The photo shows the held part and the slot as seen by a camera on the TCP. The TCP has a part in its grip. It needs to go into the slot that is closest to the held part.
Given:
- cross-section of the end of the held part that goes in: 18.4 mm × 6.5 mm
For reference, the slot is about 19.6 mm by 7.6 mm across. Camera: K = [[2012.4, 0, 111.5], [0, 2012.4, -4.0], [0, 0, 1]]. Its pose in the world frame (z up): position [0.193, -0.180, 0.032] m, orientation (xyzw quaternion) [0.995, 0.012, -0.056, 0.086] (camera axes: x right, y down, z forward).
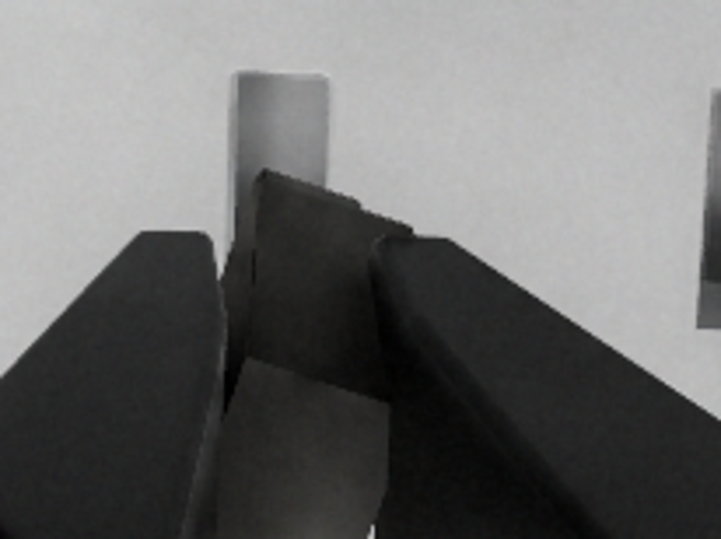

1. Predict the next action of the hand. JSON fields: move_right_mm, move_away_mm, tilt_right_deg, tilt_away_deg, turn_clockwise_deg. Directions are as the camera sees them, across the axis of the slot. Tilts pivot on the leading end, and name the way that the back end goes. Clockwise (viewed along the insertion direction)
{"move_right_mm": -0.1, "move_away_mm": -0.1, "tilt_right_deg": -6, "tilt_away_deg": 2, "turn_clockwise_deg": -18}
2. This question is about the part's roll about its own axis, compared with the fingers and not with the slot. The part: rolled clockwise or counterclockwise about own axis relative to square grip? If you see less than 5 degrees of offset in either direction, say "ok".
Clockwise
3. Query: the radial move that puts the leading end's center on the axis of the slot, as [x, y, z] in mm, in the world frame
[-0.1, 0.1, 0.0]
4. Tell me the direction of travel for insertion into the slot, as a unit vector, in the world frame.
[0.00, 0.00, -1.00]
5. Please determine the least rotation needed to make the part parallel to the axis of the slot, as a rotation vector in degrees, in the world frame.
[2, -6, 0]
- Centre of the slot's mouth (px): (276, 196)
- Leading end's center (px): (262, 319)
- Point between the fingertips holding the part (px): (268, 325)
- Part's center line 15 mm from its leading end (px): (281, 400)
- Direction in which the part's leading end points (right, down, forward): [0.00, -0.14, 0.99]
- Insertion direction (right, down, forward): [0.11, -0.17, 0.98]
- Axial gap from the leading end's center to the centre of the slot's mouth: 28.5 mm
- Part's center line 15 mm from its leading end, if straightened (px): (251, 407)
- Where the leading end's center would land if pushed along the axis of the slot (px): (277, 198)
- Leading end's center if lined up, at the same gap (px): (261, 317)
